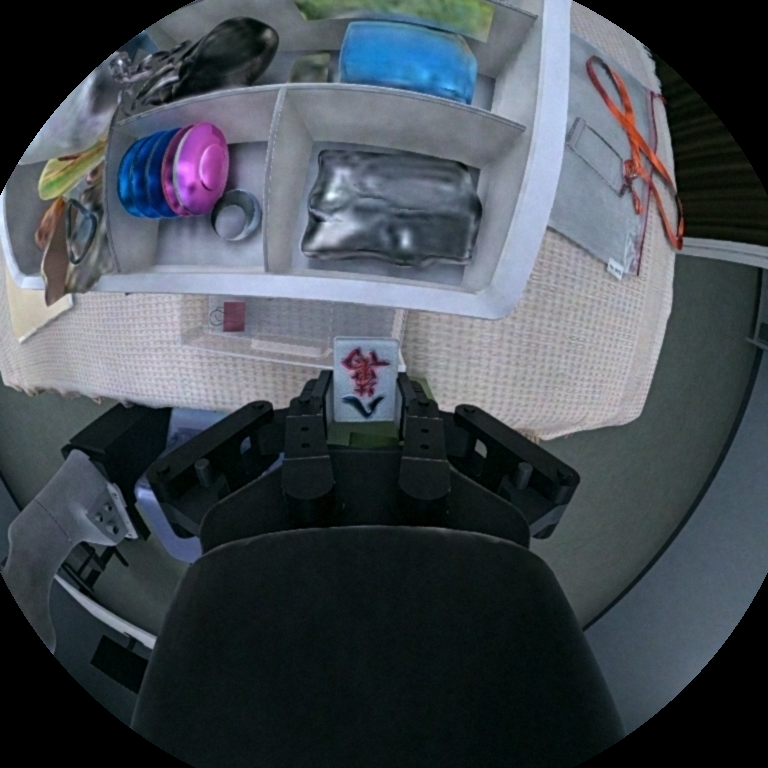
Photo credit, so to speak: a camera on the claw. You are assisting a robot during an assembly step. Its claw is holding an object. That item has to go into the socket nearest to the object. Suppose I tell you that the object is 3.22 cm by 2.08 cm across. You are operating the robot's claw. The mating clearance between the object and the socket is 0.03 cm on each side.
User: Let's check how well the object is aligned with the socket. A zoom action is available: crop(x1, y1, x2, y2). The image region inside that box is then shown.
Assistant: crop(250, 310, 440, 500)
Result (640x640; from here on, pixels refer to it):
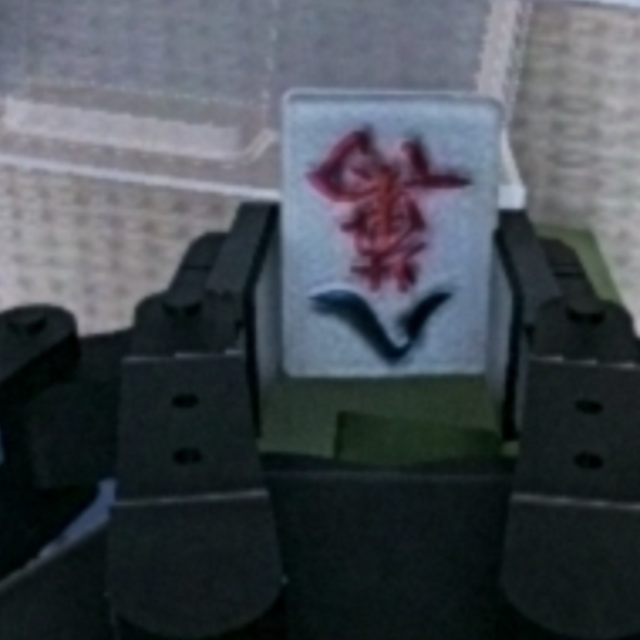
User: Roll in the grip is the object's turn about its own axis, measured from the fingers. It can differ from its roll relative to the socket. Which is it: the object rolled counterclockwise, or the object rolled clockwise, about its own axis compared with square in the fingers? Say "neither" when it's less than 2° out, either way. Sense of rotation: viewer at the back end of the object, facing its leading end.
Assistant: Counterclockwise
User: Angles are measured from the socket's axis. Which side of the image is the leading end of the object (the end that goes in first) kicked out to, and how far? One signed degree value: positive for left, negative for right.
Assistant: -8°
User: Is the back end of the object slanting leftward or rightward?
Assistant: It slants leftward.
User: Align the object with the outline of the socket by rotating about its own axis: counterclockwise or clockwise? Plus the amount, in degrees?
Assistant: Clockwise, 8°
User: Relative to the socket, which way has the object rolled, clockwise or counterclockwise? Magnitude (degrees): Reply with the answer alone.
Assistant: Counterclockwise, 8°
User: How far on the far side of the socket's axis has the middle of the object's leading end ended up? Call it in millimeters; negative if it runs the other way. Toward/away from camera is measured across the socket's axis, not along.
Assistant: -11.3
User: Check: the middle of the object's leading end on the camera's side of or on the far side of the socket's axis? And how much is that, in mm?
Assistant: Camera's side, 11.3 mm
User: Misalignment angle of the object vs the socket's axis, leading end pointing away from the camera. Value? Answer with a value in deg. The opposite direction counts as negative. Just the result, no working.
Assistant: -11
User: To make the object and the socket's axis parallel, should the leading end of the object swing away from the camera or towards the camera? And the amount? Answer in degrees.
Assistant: Away, 11°
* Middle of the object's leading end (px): (381, 358)
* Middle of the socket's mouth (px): (423, 452)
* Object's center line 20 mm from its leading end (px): (384, 235)
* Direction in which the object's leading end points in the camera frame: [-0.03, 0.98, 0.19]
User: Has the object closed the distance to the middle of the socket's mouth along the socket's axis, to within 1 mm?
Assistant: No
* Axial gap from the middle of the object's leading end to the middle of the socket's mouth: 24.1 mm
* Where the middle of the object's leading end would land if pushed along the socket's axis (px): (363, 478)
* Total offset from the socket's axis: 14.9 mm
